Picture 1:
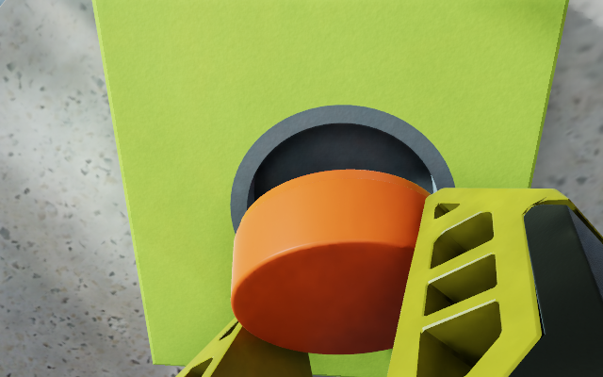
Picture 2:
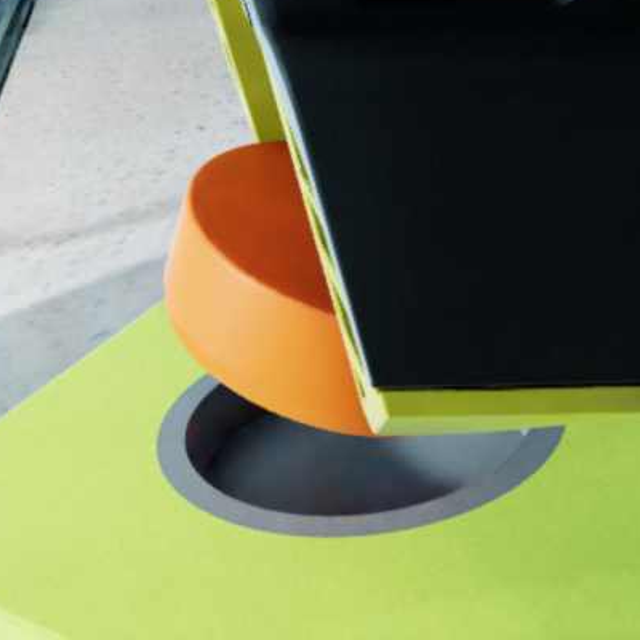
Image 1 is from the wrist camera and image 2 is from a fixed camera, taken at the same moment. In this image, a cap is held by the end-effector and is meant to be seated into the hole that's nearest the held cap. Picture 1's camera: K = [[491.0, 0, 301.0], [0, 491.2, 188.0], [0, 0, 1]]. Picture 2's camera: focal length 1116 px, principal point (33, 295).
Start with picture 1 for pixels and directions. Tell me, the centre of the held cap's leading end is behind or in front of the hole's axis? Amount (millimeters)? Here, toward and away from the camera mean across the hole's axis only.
In front, 1.4 mm

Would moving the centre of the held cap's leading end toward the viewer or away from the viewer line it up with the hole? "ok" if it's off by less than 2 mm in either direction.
ok

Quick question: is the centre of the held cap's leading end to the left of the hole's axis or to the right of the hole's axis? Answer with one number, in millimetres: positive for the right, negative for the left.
0.3

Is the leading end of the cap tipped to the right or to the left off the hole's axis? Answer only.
Left

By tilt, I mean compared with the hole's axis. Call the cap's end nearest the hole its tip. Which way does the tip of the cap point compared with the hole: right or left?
Left

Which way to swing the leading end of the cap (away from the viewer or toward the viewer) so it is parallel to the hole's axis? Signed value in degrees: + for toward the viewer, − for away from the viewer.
-24

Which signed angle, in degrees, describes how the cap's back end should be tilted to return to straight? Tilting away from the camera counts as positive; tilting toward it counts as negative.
-24°
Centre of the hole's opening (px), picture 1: (341, 215)
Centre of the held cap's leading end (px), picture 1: (341, 240)
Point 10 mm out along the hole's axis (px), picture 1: (340, 233)
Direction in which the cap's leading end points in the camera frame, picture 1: [-0.01, -0.75, 0.66]
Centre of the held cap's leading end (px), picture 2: (327, 324)
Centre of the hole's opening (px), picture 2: (349, 414)
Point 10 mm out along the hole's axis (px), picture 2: (340, 358)
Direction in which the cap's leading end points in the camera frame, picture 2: [-0.12, 0.81, 0.58]
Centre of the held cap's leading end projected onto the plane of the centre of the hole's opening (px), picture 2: (342, 411)
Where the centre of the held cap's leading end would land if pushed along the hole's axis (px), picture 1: (342, 211)

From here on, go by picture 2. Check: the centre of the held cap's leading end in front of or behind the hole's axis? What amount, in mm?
Behind, 1.1 mm

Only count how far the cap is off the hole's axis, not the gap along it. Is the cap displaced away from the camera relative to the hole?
Yes
